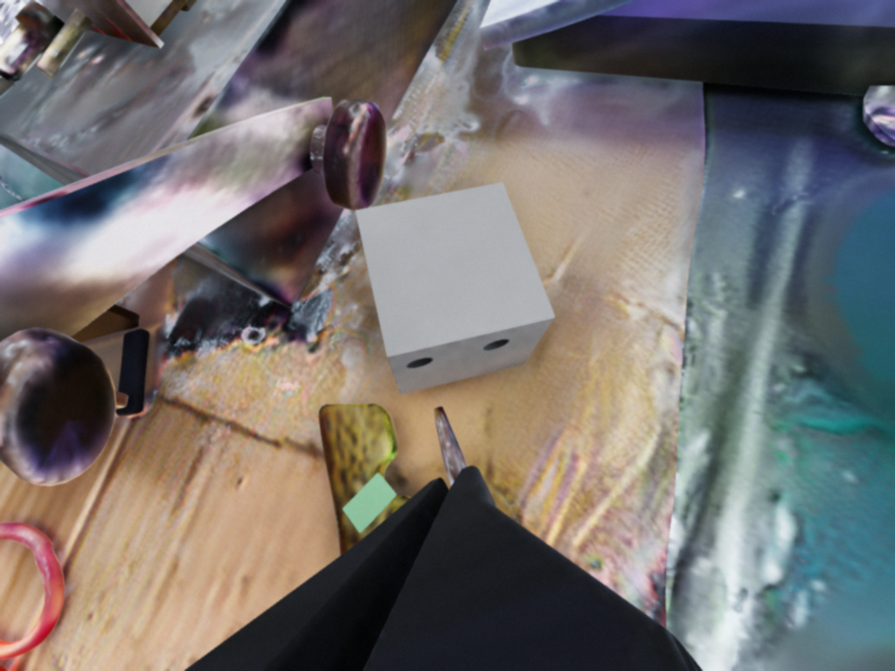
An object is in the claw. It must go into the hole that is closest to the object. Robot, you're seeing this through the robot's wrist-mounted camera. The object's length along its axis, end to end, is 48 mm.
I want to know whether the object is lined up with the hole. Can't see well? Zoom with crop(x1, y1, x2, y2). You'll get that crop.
crop(340, 320, 520, 500)
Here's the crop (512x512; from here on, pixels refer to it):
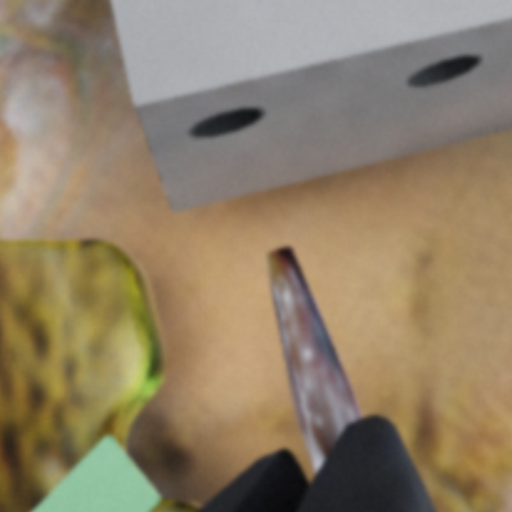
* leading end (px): (277, 250)
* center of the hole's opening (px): (226, 123)
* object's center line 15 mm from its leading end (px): (326, 409)
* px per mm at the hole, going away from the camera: 3.1
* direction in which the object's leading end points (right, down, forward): [-0.29, -0.83, 0.47]
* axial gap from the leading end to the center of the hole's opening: 13.9 mm
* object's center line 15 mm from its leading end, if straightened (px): (319, 414)
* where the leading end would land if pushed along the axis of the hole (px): (243, 112)

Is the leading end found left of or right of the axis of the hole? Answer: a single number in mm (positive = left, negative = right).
-1.8

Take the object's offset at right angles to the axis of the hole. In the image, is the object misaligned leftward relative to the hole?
No
